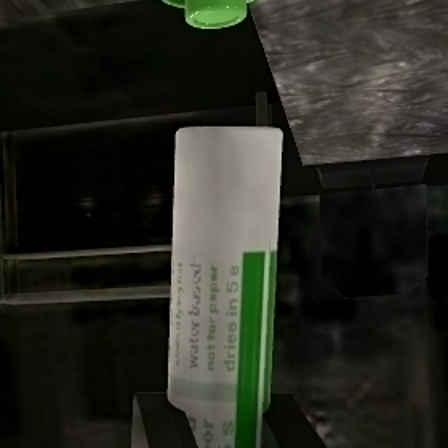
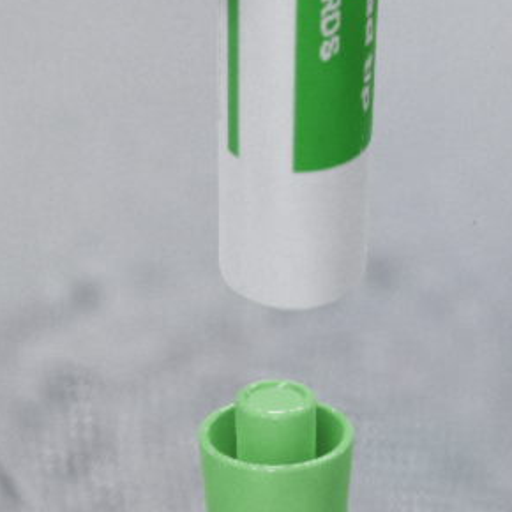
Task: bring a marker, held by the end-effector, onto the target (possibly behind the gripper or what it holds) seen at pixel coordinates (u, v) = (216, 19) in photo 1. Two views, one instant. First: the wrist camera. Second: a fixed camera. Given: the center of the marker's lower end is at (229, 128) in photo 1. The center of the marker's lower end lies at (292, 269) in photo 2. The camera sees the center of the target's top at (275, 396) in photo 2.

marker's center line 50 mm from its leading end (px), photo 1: (217, 430)
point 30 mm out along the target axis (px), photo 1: (221, 210)
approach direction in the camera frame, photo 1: [-0.03, -1.00, -0.03]
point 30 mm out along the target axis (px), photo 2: (272, 160)
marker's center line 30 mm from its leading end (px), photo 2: (296, 43)
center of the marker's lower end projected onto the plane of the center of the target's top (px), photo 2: (293, 398)
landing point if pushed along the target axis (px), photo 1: (226, 22)

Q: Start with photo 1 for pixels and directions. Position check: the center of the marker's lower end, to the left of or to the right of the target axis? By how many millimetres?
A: right, 1.6 mm

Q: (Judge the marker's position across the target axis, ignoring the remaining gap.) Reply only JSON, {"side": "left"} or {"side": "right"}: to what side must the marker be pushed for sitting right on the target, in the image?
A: {"side": "left"}

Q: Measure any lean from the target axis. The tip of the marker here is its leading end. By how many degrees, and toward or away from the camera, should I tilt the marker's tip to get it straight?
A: 10.3 degrees, away from the camera.

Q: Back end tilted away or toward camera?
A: away

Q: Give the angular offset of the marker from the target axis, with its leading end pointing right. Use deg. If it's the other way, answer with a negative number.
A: +3.9

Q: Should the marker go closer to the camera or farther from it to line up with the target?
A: Closer

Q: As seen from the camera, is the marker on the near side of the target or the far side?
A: far
